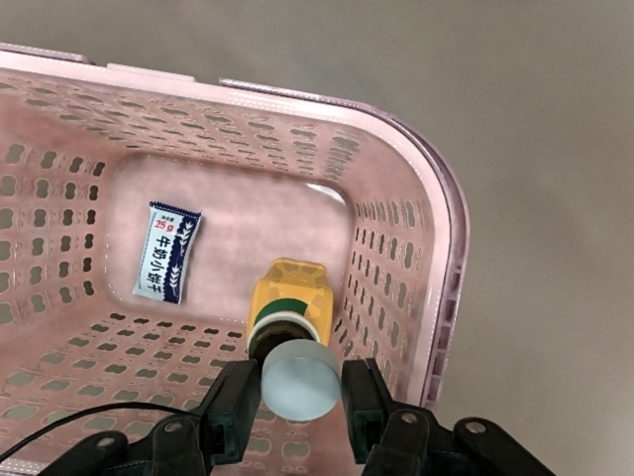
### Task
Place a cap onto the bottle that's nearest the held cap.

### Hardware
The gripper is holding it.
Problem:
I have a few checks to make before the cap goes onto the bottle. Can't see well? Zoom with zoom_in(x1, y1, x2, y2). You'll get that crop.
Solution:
zoom_in(180, 250, 390, 460)
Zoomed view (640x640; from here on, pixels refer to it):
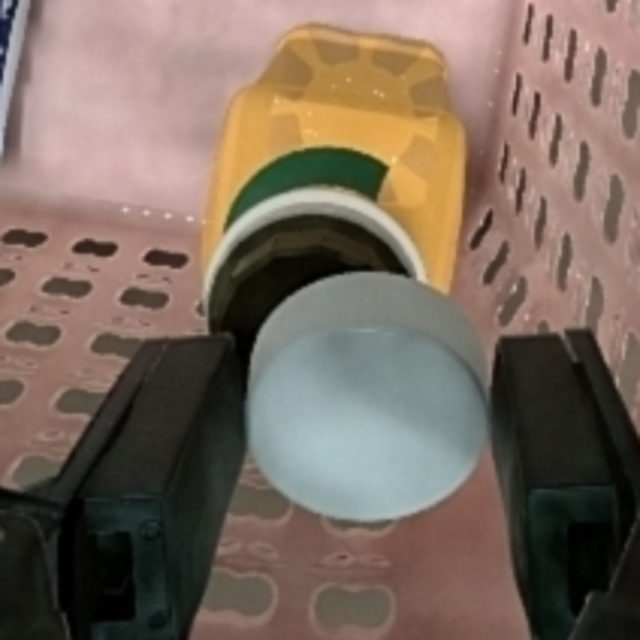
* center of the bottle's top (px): (308, 338)
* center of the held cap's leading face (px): (369, 370)
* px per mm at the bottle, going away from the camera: 5.6
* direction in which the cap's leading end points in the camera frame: [-0.02, -0.31, 0.95]
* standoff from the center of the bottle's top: 0.006 m
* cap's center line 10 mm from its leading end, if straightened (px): (366, 403)
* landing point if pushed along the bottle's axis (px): (370, 353)
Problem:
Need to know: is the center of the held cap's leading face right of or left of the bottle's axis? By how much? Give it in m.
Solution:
right, 0.011 m
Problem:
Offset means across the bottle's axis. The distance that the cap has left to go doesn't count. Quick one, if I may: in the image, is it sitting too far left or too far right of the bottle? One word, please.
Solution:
right
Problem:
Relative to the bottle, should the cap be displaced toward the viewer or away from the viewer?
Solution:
Toward the viewer
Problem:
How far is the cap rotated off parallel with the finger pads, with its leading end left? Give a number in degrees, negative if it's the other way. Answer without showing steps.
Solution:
0
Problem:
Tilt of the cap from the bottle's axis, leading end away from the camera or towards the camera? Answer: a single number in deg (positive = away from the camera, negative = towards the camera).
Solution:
-13
